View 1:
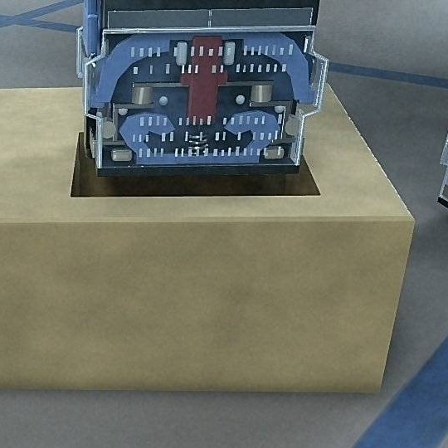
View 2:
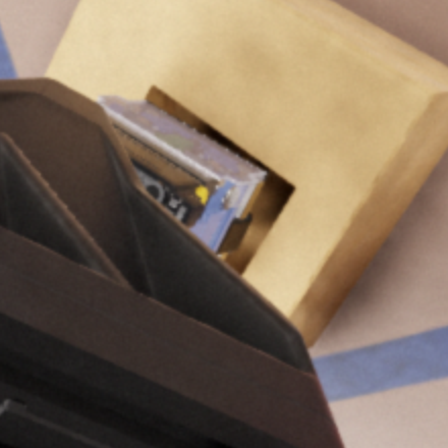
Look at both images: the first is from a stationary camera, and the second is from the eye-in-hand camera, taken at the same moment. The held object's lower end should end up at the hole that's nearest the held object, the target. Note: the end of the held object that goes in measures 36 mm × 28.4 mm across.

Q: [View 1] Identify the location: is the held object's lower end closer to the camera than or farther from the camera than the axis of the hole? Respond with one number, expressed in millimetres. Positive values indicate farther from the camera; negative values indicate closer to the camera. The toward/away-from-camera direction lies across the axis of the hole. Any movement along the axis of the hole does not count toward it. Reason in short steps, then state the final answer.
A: View 1: leading end at [185, 149], hole at [188, 160]
View 2: leading end at [178, 192], hole at [186, 192]
Let g be the gap along the axis, d the offset away from view 1's camera, and s the offset to the right in view 1
s ≈ -0.7 mm
In view 1 it looks 1.8 mm out along the axis: 0.94 g + 0.34 d = 1.8
In view 2 it looks 1.5 mm out along the axis: 0.52 g - 0.65 d - 0.55 s = 1.5
Solving: g = 2.0 mm, d = -0.1 mm
=> -0.1

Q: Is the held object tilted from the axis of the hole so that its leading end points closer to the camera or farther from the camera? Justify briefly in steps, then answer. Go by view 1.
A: If it were straight, the held object would be seen about 71° from end-on
It's seen about 74° from end-on
Its back end leans 74 - 71 = 3° farther from the camera, so its leading end points closer to the camera
=> Closer

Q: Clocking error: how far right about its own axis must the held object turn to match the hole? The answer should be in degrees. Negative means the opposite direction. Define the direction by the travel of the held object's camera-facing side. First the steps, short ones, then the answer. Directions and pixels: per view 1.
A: Across its leading end, its midline runs from [84, 151] to [285, 148]
Matched to the hole, that would run from [84, 148] to [287, 150]
So it's rolled about 5° right
=> -5

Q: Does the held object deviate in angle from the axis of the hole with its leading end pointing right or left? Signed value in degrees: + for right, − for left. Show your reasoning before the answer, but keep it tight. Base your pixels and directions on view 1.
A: Leading end at [185, 149]
20 mm back along its center line: [193, 23]
If it were straight, that would be at [191, 25]
The difference has a component of 2.2 px right
At about 6.43 px/mm, that's 2.2 / 6.43 = 0.3 mm
Its back end leans asin(0.3 / 20) = 1° that way, so its leading end points left
=> -1
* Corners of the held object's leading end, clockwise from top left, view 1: [81, 128], [267, 125], [306, 174], [88, 178]
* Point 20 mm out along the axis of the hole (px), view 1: [195, 38]
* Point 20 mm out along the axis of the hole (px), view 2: [134, 202]
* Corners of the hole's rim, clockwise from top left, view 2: [152, 83], [296, 187], [222, 307], [92, 197]
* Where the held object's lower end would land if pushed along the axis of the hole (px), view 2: [183, 191]
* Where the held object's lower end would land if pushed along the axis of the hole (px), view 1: [184, 161]
